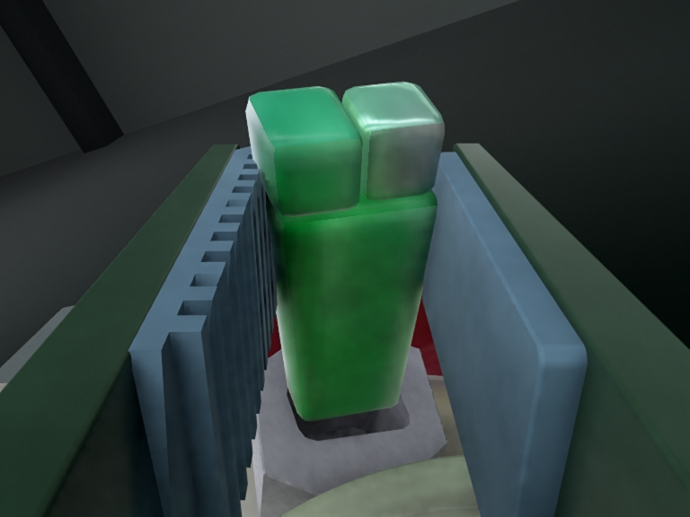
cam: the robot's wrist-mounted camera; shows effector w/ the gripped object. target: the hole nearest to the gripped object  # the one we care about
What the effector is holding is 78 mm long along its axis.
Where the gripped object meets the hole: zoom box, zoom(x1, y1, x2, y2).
zoom(130, 70, 550, 490)
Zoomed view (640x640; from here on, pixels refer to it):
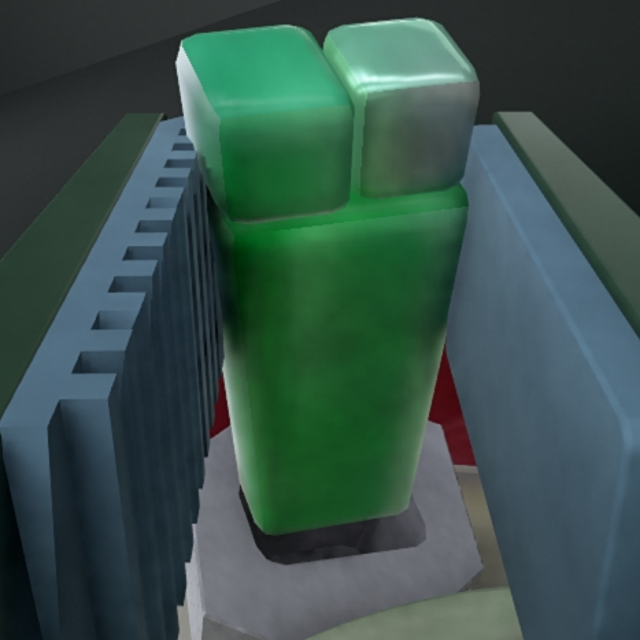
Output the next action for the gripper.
Swing the gripped object's back end 6° right, pivoting on its leading end. Shift the gripped object 1.9 mm right. Then slide it straight in.
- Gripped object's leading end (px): (323, 497)
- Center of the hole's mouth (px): (332, 511)
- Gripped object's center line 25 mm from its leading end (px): (329, 412)
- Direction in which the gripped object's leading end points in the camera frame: [-0.03, 0.59, 0.81]
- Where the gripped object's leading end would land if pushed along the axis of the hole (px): (320, 505)
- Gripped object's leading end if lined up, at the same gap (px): (336, 502)
